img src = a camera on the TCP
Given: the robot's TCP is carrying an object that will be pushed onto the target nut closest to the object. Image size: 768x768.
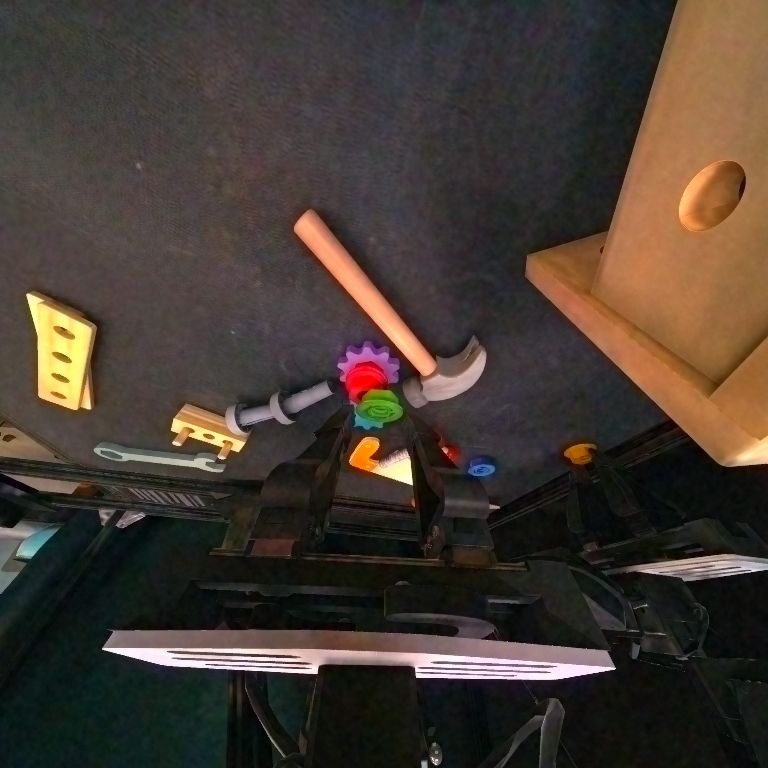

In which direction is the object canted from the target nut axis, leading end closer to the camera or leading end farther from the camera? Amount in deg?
11° closer
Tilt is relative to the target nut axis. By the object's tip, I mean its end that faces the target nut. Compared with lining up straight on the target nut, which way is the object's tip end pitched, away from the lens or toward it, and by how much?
Toward the lens, 11°
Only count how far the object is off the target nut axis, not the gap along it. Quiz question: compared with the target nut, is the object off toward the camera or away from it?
Toward it
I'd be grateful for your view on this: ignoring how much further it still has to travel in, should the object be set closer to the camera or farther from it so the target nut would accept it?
farther
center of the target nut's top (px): [365, 396]
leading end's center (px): [380, 397]
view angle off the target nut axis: 49°
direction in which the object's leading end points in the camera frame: [0.04, -0.83, 0.55]
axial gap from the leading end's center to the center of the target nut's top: 4.1 mm
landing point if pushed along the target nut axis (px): [380, 393]
